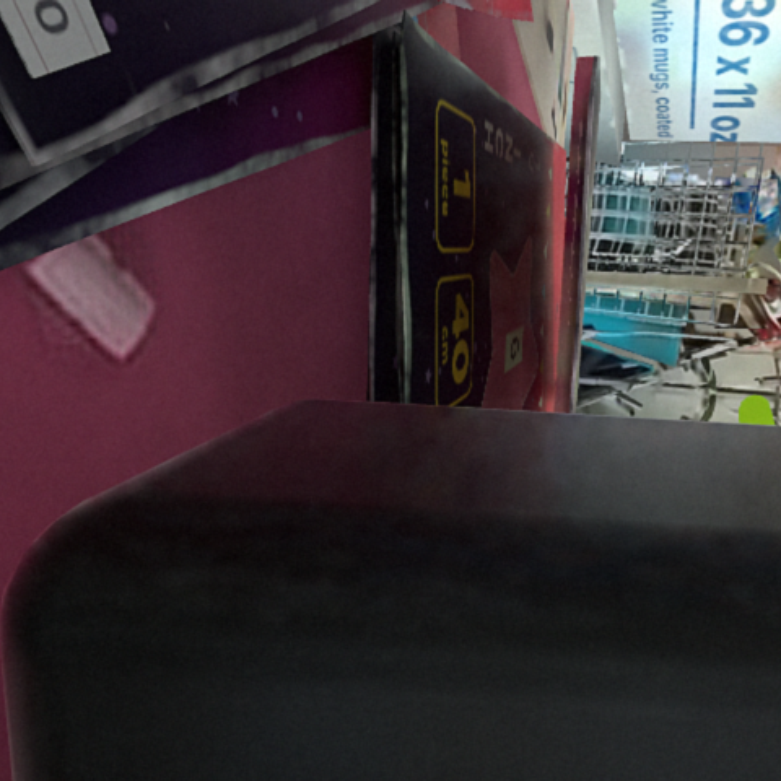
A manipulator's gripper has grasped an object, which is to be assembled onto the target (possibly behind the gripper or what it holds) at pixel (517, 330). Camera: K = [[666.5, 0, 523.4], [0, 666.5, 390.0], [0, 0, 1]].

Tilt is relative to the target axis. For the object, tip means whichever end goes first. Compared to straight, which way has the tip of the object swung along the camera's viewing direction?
Toward the camera
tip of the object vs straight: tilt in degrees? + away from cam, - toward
-10°
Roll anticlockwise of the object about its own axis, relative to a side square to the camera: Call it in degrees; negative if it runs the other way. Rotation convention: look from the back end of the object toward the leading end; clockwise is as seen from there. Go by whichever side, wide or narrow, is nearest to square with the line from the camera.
21
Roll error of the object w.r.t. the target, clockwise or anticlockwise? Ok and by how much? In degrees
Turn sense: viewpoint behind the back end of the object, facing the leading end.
14° anticlockwise
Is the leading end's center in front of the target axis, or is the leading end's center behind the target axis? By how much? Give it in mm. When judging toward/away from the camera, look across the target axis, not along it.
Hard to tell from this view: somewhere between 44.0 mm in front and 31.0 mm in front. I'd look again from closer, or from another side.
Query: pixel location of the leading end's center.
(561, 321)
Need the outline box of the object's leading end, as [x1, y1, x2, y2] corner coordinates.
[538, 55, 588, 779]
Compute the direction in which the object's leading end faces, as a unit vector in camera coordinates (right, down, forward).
[-1.00, -0.06, 0.04]
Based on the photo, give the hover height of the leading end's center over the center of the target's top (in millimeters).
23.6
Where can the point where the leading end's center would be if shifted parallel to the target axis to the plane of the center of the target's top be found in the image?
(498, 317)
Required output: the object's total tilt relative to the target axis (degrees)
10
